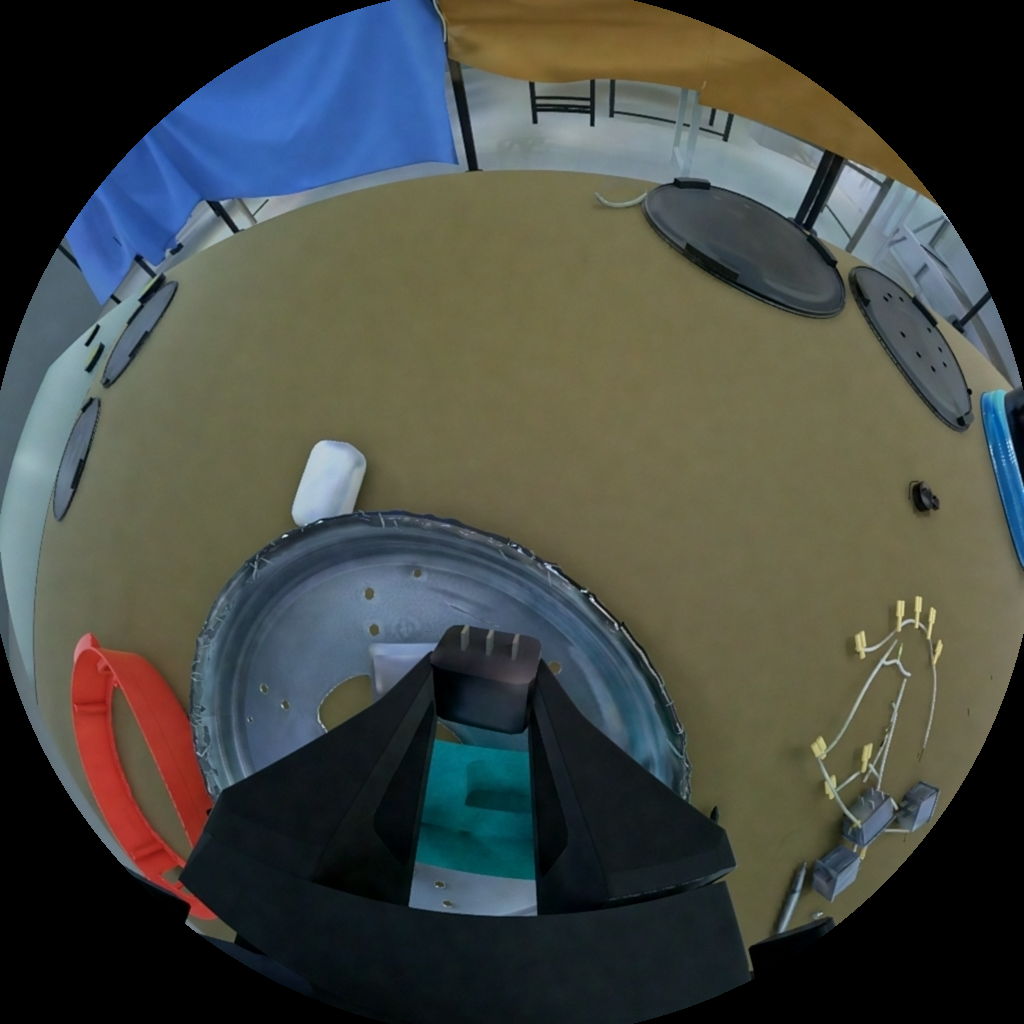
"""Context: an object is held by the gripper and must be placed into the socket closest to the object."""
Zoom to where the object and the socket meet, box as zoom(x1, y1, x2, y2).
zoom(360, 620, 650, 910)
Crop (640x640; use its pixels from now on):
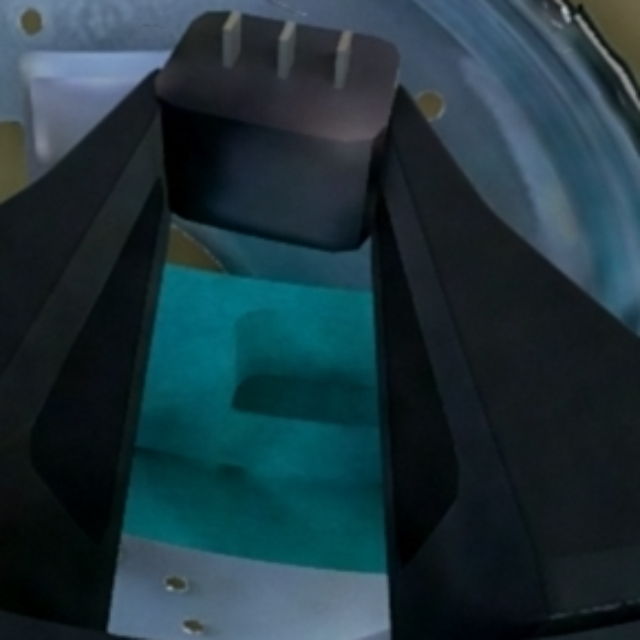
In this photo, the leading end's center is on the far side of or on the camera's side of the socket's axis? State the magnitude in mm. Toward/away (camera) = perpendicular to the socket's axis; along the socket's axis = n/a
9.9 mm to the far side
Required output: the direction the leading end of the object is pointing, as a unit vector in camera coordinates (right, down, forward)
[-0.06, 0.95, 0.29]
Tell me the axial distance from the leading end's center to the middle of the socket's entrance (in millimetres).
27.5
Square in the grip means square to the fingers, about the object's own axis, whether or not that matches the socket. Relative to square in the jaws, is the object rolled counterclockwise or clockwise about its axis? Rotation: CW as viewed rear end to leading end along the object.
Clockwise
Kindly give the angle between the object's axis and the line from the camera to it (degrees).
43
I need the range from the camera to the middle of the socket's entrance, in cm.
12.7 cm
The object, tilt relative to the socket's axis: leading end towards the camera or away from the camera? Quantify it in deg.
13° away
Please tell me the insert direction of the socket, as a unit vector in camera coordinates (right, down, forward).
[-0.05, 1.00, 0.07]
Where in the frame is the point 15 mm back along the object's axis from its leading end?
(279, 106)
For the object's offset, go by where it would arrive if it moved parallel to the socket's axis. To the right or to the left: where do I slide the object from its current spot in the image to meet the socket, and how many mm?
To the right, 8.3 mm
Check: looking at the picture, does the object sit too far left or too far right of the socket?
Too far left
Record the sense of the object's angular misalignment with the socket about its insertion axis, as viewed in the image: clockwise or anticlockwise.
clockwise
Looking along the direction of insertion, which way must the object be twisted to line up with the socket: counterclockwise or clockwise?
counterclockwise
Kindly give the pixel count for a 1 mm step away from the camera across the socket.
4.6
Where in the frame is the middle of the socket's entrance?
(327, 366)
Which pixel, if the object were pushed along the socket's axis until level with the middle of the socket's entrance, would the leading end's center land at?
(273, 320)
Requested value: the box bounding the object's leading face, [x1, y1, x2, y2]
[154, 116, 388, 258]
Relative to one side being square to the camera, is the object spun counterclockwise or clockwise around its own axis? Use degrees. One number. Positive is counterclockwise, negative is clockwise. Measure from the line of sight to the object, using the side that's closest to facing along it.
-13
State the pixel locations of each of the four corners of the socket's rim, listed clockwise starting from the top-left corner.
(240, 305), (433, 324), (431, 431), (206, 405)
